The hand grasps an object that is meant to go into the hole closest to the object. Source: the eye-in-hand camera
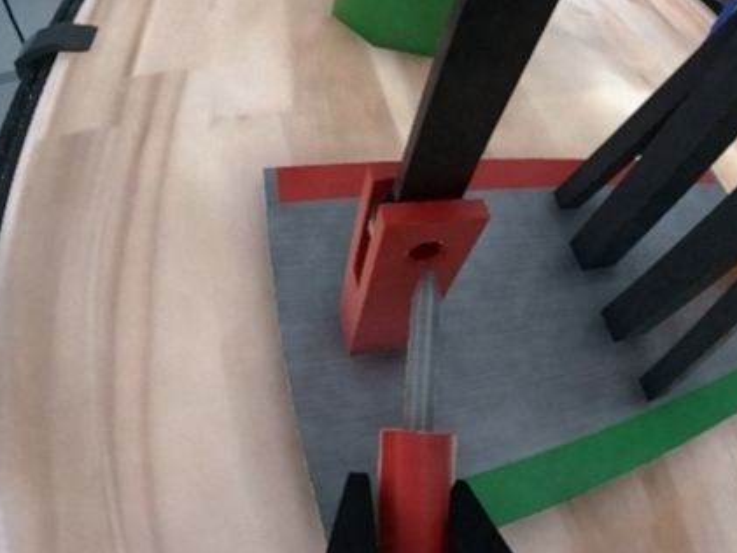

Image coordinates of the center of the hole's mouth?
[426, 254]

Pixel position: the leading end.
[428, 271]

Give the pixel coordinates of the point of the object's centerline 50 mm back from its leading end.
[414, 514]

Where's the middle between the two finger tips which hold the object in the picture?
[409, 492]

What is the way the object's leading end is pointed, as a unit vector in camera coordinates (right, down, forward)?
[0.04, -0.94, 0.35]

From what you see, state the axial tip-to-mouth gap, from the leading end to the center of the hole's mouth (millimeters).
3 mm

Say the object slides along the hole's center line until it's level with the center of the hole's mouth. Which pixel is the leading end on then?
[425, 259]

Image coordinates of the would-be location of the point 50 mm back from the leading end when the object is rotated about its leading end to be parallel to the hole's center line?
[506, 507]

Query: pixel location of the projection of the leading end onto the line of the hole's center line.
[429, 266]

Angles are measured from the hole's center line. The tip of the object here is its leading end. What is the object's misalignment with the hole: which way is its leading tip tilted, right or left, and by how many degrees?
Right, 21 degrees

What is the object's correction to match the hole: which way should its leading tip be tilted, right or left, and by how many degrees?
Left, 21 degrees

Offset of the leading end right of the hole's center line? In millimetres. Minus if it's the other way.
-1

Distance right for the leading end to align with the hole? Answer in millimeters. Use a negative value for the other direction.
1

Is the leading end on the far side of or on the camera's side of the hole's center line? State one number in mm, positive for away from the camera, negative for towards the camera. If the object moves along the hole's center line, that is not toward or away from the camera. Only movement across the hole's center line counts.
2

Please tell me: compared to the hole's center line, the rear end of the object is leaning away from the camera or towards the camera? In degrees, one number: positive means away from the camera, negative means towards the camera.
8

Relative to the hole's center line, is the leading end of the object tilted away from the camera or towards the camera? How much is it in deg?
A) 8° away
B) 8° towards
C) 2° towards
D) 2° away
B

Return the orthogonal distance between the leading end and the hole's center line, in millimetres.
2 mm
